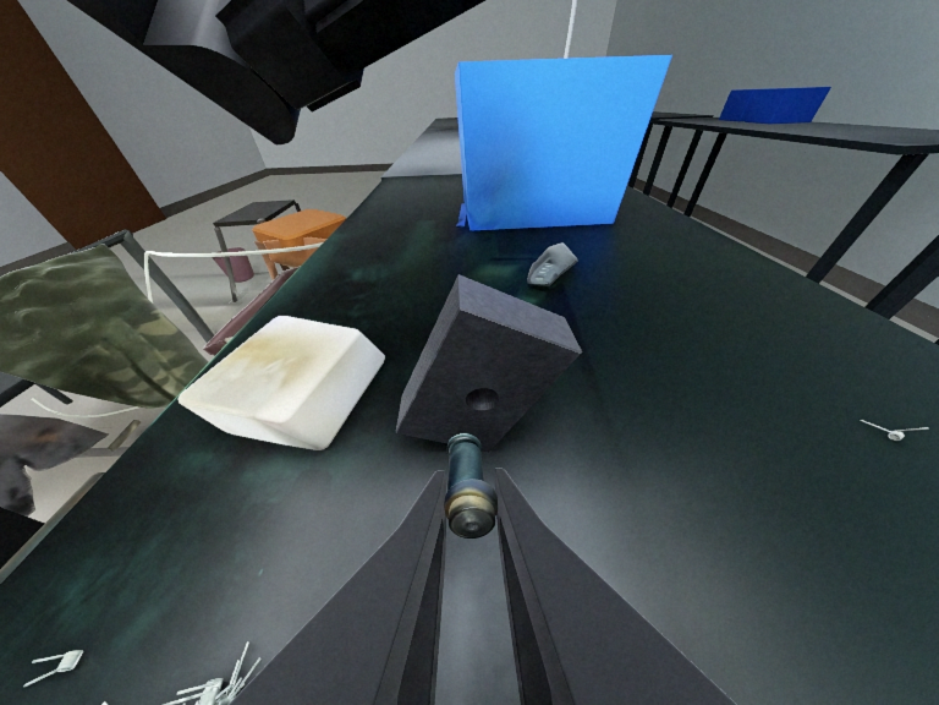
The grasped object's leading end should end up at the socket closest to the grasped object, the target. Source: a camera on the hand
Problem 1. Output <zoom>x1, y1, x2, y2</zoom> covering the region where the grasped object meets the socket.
<zoom>330, 300, 600, 570</zoom>
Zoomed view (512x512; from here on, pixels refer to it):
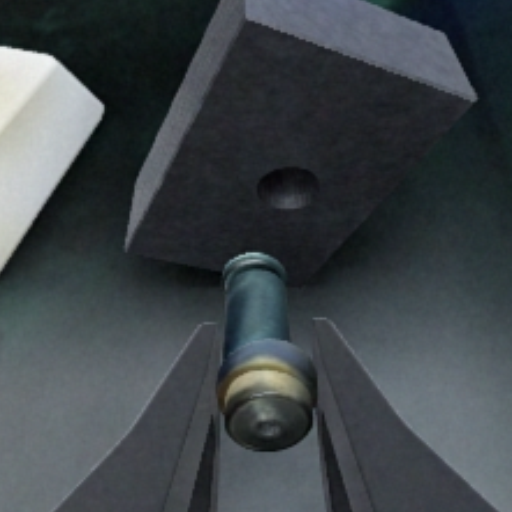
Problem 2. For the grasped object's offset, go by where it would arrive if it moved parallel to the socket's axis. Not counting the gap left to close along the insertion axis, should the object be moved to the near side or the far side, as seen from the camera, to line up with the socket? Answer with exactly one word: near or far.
near
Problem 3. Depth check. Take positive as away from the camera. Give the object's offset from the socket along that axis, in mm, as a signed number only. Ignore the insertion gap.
+2.4
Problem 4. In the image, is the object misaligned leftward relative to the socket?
Yes
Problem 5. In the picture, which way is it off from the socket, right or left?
left
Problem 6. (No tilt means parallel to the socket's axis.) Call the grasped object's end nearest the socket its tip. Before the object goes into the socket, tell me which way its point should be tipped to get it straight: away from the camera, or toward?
Toward
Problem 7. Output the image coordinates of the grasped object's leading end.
[253, 277]
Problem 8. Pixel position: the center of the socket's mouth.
[288, 189]
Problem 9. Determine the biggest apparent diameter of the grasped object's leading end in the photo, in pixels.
65 px
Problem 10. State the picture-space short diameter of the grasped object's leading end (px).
49 px
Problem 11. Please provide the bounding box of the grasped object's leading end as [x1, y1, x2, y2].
[221, 251, 286, 301]
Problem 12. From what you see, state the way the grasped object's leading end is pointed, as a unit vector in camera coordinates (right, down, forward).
[-0.04, -0.42, 0.91]
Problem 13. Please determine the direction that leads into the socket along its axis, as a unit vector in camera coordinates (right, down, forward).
[-0.04, -0.66, 0.75]
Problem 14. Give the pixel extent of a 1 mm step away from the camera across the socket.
2.6
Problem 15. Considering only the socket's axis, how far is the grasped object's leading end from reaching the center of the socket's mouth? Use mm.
22.2 mm
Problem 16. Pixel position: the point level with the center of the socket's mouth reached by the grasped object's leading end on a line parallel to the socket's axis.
[251, 197]
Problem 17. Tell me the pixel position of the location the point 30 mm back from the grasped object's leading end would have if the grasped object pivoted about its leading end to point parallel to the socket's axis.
[258, 427]
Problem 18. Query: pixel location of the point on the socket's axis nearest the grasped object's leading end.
[296, 268]
